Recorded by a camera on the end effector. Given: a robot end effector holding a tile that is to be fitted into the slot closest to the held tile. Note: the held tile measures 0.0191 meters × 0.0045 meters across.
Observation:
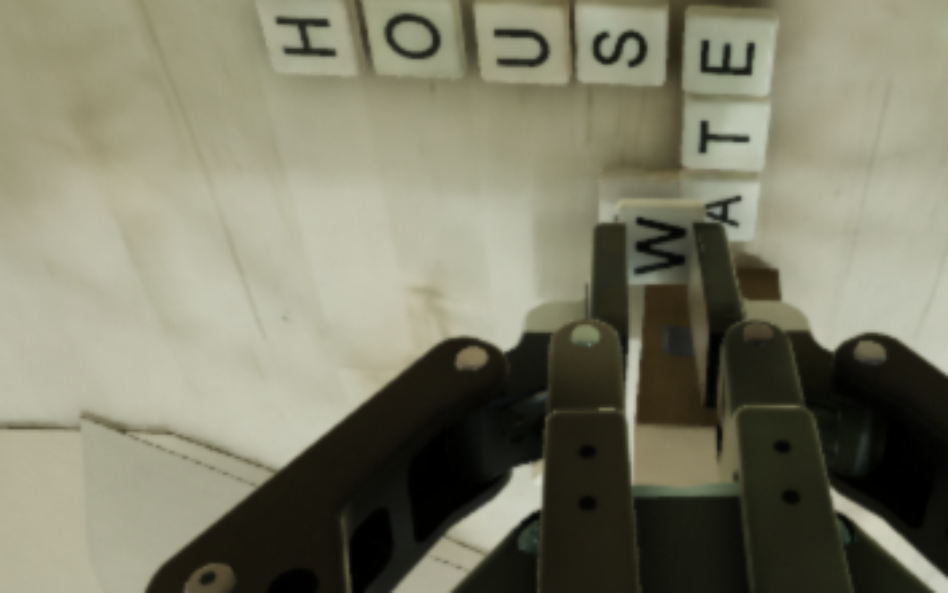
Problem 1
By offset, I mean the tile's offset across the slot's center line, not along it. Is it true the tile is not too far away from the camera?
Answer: No

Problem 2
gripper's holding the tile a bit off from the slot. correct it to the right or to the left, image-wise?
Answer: to the right

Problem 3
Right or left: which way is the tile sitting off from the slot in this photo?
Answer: left

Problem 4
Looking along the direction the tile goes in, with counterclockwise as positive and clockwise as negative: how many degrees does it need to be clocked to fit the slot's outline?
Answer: -5.5°

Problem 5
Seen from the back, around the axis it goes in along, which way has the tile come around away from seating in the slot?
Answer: Counterclockwise

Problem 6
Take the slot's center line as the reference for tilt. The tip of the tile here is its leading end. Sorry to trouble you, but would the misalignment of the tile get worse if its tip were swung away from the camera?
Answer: No

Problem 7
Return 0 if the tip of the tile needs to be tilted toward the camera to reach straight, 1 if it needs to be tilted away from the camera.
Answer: 1
